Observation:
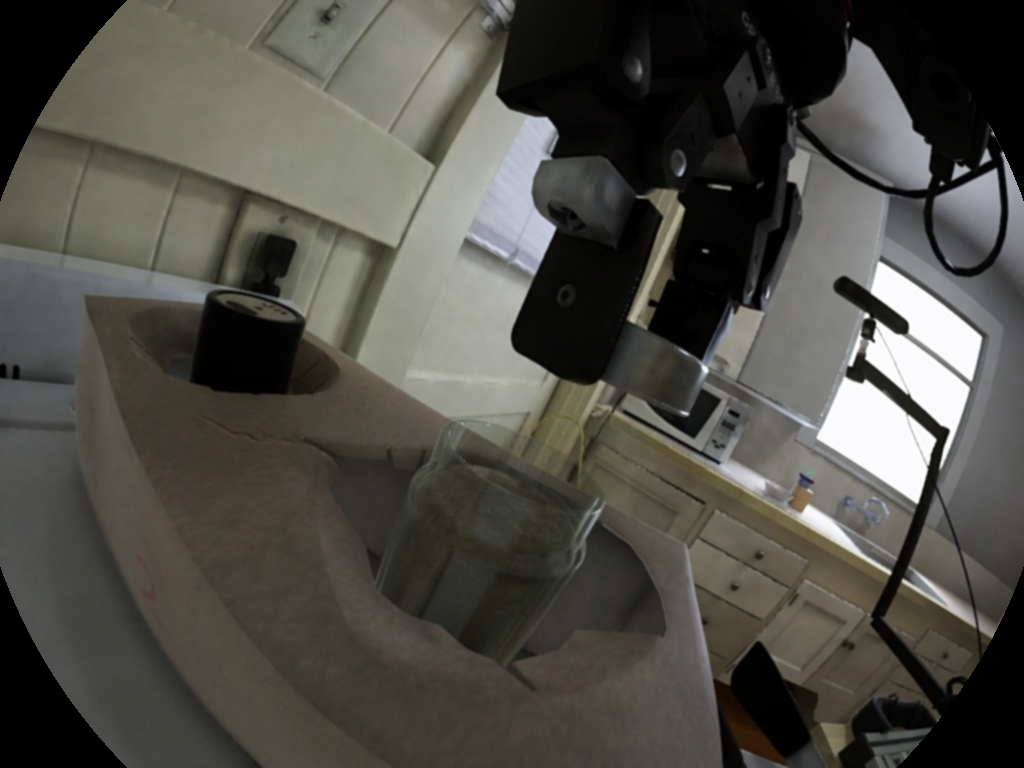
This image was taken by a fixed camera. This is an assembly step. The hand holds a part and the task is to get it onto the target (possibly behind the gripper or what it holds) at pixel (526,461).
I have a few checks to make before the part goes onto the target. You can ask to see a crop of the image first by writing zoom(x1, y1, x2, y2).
zoom(370, 260, 790, 680)
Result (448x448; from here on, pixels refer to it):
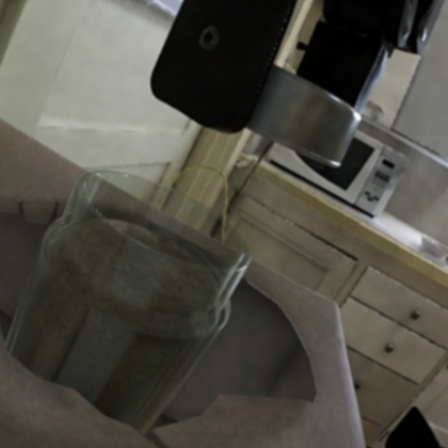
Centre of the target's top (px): [167, 214]
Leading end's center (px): [254, 124]
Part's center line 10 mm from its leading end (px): [272, 86]
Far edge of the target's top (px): [182, 193]
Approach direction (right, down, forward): [-0.40, 0.90, 0.17]
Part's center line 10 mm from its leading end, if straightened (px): [272, 86]
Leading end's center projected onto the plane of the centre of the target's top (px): [213, 209]
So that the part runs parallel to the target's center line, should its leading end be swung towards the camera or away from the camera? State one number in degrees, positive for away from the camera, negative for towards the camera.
-1
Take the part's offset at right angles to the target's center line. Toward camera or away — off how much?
18 mm away from the camera.
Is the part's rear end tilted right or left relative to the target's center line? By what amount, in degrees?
0°
